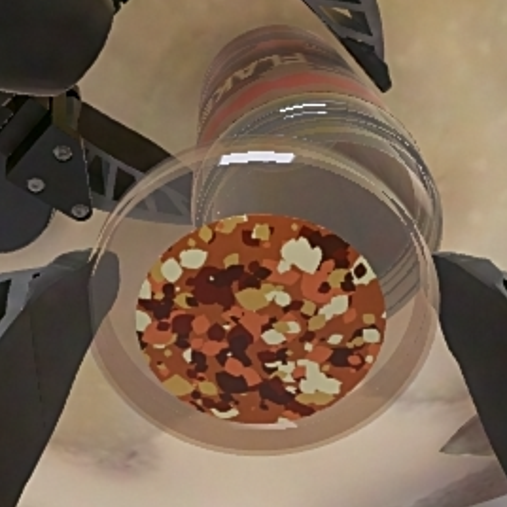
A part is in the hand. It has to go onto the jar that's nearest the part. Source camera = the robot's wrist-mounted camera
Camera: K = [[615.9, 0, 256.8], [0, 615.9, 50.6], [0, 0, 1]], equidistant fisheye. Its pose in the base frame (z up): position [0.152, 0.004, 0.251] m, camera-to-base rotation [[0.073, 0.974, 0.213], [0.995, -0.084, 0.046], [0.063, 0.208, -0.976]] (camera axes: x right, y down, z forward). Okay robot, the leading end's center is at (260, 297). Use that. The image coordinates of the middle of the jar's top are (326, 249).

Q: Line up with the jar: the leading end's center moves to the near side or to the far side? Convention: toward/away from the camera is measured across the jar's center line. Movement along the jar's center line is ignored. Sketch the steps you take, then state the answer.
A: Leading end at (260, 297), jar at (326, 249)
Gap along the axis ≈ 24.9 mm
Pushed straight on, it lands at (253, 235)
Its miss has a component of 29.0 px to the near side
Scale that way ≈ 3.68 px/mm
Offset = 29.0 / 3.68 = 7.9 mm
Final answer: Far side
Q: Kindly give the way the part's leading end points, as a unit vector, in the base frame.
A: [0.12, 0.05, -0.99]
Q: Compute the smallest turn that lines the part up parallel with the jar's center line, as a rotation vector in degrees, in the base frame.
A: [-3, 7, 0]
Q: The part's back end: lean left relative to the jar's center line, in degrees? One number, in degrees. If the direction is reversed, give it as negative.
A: 2
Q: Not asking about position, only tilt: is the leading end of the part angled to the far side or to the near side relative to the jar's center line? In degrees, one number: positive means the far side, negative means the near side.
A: 7
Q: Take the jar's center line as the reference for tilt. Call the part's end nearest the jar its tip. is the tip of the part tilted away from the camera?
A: yes
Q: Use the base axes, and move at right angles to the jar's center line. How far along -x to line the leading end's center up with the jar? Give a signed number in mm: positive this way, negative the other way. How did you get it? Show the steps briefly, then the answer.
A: Move right ≈ 15.8 mm, along [-0.14, 0.99, 0.00]
Move to the far side ≈ 7.9 mm, along [0.99, 0.14, 0.00]
x: 15.8 × -0.14 + 7.9 × 0.99 = 5.6 mm
Final answer: -5.6
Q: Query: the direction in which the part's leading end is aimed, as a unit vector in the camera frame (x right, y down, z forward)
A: [0.00, -0.09, 1.00]
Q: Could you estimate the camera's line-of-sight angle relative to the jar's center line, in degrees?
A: 32°
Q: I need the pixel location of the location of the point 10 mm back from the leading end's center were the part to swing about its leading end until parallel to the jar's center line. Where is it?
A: (264, 328)
